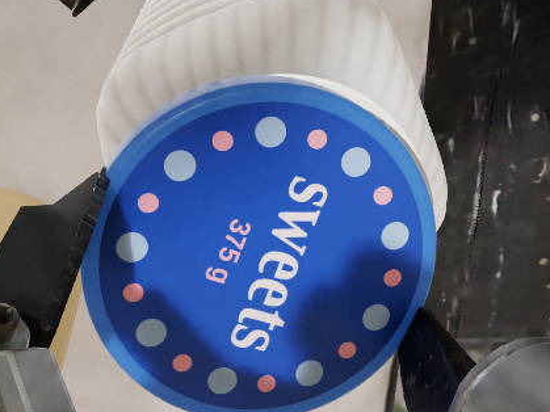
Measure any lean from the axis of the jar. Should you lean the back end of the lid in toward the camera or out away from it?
away
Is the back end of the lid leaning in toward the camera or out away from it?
toward
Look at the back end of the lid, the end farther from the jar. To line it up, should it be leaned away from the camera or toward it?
Away
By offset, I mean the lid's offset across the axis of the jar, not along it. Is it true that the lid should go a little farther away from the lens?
Yes
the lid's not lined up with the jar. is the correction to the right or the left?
to the right
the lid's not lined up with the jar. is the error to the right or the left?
to the left
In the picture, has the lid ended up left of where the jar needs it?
Yes
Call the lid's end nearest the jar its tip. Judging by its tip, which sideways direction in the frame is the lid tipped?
Left
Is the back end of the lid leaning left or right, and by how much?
Right, 8°
